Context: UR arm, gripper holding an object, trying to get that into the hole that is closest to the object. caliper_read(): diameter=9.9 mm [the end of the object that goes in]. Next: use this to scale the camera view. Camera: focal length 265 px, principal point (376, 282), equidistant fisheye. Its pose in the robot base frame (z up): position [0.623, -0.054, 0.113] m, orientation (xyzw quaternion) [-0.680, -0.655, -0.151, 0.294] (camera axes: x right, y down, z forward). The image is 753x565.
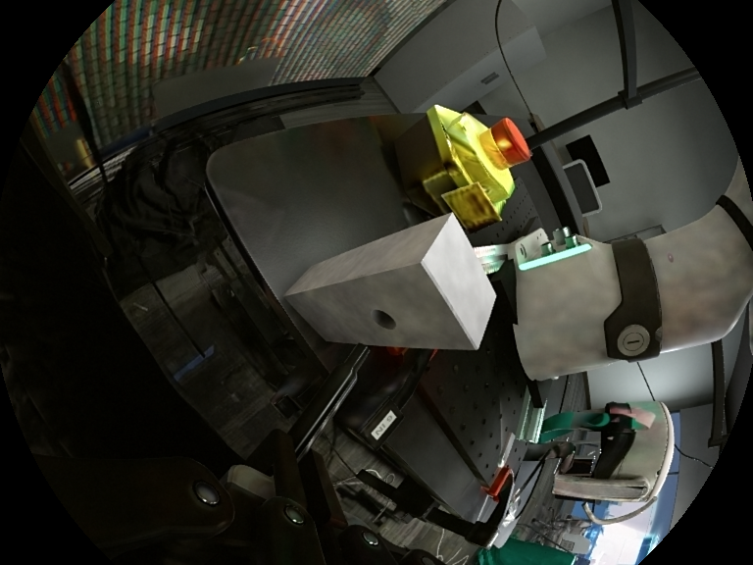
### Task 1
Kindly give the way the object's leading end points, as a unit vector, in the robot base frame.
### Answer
[-0.71, 0.71, 0.01]
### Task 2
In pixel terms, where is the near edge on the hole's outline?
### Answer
(387, 313)
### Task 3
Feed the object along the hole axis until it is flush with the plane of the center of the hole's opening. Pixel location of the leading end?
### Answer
(377, 327)
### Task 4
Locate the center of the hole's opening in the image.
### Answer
(383, 319)
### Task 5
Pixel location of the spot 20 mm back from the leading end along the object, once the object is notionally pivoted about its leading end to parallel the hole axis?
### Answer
(335, 387)
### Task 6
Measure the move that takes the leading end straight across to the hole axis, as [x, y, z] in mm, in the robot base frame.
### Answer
[-2.6, -2.6, 7.7]
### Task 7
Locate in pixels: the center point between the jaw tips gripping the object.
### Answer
(283, 458)
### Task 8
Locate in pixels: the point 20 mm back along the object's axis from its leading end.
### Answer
(336, 388)
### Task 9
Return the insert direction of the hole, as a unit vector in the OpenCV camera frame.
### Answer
[0.50, -0.66, 0.55]
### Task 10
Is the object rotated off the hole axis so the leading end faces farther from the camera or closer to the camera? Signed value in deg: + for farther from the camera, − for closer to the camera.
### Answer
0
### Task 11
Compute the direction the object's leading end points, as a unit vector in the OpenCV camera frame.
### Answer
[0.50, -0.67, 0.55]
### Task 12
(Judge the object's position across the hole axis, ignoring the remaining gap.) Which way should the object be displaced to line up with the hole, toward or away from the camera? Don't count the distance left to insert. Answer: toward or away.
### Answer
toward
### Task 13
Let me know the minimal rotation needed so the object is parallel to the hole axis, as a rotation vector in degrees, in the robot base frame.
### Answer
[0, 0, 0]
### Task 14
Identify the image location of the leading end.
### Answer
(363, 347)
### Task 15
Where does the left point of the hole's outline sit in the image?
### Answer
(370, 311)
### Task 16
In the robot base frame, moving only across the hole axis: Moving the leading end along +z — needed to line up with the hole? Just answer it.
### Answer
Yes
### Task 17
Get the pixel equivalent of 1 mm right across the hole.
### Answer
2.6
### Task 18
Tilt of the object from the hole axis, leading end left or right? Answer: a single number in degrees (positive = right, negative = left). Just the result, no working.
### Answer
0
